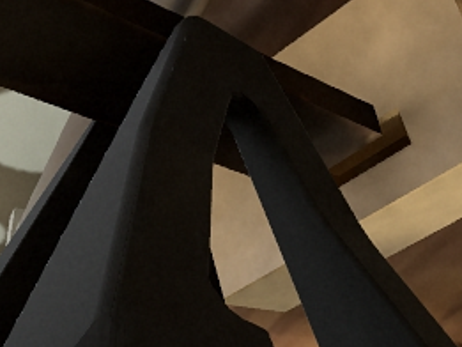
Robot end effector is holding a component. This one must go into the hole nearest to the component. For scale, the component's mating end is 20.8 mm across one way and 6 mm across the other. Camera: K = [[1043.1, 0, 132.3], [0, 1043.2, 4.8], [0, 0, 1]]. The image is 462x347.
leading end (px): (333, 150)
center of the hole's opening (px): (354, 155)
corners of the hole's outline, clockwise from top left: (302, 166), (397, 106), (411, 143), (314, 202)
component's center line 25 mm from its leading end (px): (227, 106)
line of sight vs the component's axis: 46 deg
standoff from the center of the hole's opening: 3.3 mm
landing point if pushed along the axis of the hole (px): (345, 153)
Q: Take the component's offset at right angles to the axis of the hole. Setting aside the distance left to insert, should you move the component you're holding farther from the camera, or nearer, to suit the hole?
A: Nearer
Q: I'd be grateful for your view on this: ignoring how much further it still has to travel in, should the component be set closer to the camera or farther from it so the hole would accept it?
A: closer
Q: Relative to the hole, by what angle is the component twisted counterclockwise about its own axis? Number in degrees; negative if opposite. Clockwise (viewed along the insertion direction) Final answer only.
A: 1
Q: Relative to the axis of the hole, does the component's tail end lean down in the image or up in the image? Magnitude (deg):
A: 5 deg up
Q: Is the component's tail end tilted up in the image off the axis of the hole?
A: yes
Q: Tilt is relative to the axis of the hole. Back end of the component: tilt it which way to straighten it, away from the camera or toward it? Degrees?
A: Toward the camera, 6°
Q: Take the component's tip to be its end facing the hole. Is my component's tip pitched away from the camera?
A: No.
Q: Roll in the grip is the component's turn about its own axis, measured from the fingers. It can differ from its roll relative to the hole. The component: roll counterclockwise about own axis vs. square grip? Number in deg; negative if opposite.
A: 1
